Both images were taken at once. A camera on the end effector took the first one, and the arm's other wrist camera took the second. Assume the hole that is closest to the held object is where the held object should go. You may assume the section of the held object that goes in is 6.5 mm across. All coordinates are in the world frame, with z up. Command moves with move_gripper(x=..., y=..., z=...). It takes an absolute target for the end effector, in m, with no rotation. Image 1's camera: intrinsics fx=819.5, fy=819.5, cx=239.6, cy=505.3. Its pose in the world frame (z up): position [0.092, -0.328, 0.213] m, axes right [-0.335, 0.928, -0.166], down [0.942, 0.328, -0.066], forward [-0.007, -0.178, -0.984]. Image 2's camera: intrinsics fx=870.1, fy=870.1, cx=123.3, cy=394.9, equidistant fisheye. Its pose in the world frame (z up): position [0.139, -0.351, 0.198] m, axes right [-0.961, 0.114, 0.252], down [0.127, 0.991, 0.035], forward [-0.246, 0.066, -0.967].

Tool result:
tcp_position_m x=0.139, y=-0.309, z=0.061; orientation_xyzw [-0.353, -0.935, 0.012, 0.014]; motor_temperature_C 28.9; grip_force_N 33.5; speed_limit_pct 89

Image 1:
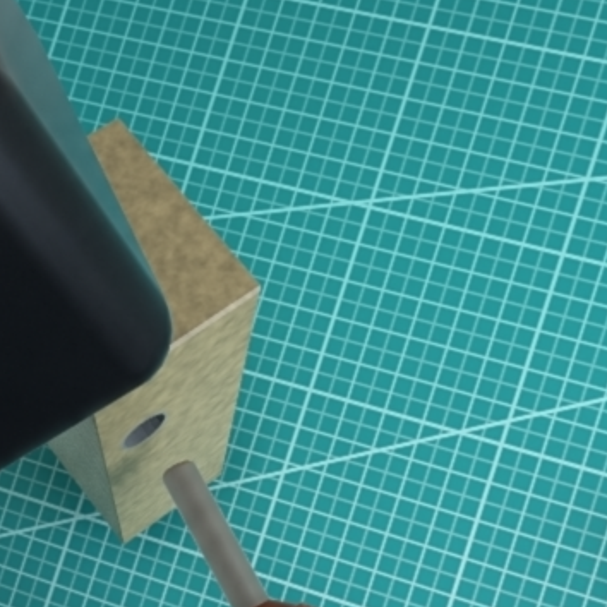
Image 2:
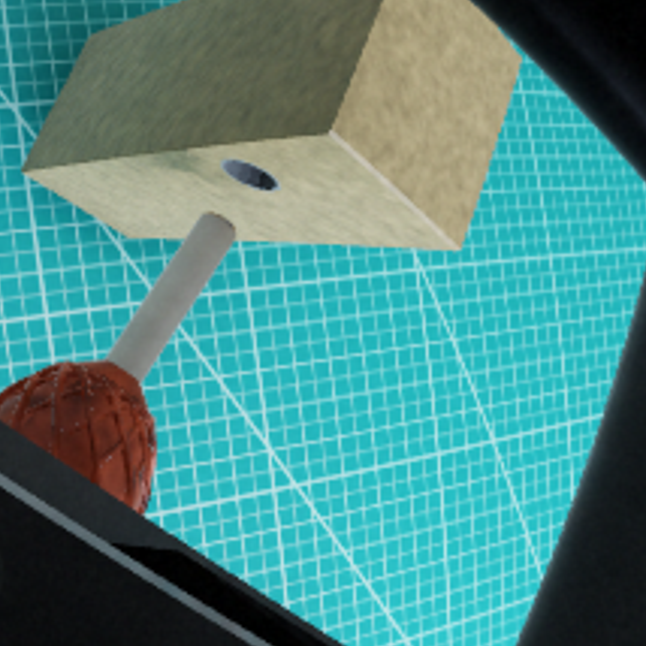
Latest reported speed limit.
89%
